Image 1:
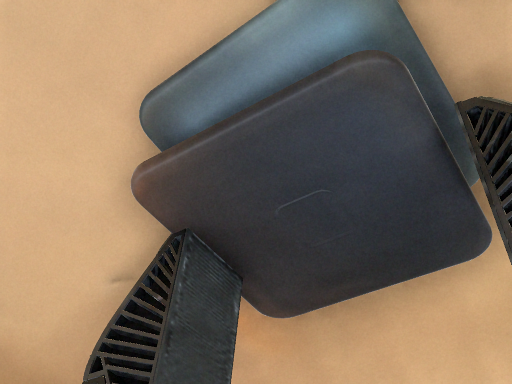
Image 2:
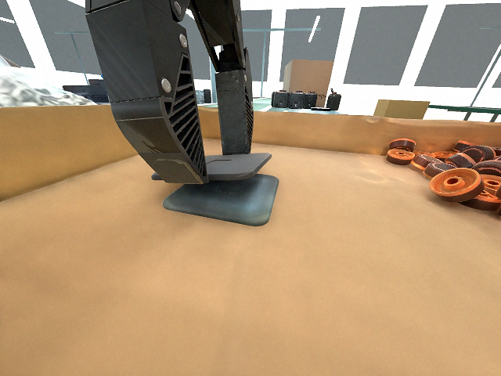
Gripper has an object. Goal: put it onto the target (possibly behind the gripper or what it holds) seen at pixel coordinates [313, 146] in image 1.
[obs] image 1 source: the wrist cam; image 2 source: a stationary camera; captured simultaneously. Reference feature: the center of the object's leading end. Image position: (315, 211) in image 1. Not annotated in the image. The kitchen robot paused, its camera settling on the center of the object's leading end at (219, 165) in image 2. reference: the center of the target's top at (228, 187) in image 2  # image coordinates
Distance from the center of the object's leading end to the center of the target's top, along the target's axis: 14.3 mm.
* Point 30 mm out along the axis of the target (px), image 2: (227, 149)
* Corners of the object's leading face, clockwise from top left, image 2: (145, 180), (203, 158), (273, 155), (249, 180)
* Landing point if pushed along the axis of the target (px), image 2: (219, 182)
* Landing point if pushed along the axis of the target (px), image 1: (313, 182)
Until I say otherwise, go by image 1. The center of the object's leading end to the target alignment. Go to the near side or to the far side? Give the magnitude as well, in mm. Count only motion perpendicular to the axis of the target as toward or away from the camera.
Near side, 11.9 mm
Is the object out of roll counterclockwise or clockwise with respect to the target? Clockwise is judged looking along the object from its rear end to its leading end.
Clockwise
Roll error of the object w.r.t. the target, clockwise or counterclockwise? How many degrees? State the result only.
Clockwise, 3°
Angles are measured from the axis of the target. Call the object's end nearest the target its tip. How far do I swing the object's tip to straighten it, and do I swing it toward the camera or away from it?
11°, away from the camera
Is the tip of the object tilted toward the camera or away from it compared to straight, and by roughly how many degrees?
Toward the camera, 11°
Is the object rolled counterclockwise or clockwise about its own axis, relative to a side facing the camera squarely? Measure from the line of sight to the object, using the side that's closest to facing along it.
Counterclockwise
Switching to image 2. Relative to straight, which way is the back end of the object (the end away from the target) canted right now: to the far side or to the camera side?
Far side
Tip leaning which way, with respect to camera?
Toward the camera.
